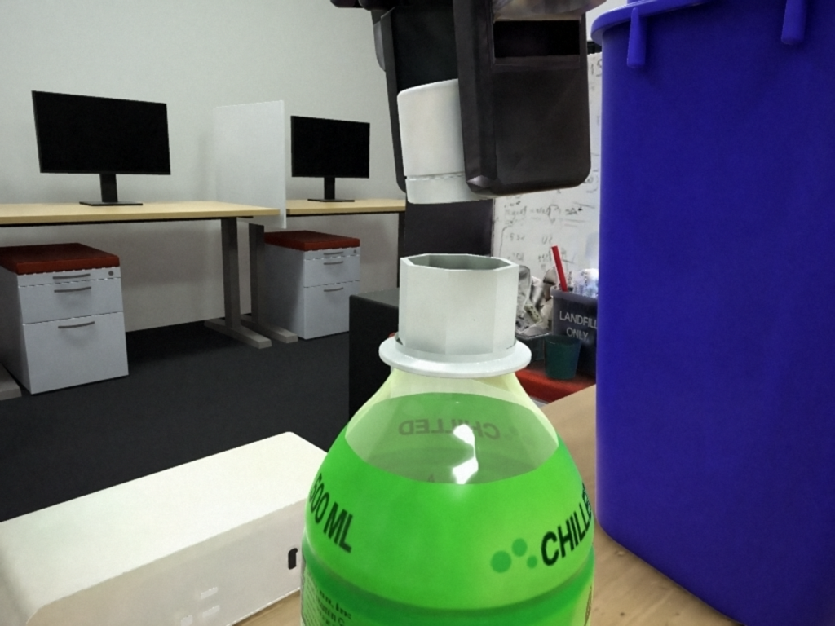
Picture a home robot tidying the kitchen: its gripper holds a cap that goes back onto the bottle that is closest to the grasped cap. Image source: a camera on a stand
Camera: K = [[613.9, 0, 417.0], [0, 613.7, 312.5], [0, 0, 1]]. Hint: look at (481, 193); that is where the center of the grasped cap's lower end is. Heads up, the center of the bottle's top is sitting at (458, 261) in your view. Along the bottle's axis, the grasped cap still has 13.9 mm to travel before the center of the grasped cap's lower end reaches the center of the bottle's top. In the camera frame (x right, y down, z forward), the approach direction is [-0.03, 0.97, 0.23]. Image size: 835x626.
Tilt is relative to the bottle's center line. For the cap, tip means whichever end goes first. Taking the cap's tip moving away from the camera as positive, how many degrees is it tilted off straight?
2°

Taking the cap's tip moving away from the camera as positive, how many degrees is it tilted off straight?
2°

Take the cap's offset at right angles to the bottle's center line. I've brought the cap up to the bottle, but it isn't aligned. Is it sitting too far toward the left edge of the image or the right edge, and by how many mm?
The right edge, 4.0 mm

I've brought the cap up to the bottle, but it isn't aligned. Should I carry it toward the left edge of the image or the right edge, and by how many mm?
The left edge, 4.0 mm

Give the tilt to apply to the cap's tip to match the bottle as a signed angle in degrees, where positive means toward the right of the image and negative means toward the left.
-8°

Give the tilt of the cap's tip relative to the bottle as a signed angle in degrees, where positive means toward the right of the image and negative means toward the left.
+8°
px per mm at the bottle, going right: 4.9
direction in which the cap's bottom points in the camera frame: [0.11, 0.96, 0.25]
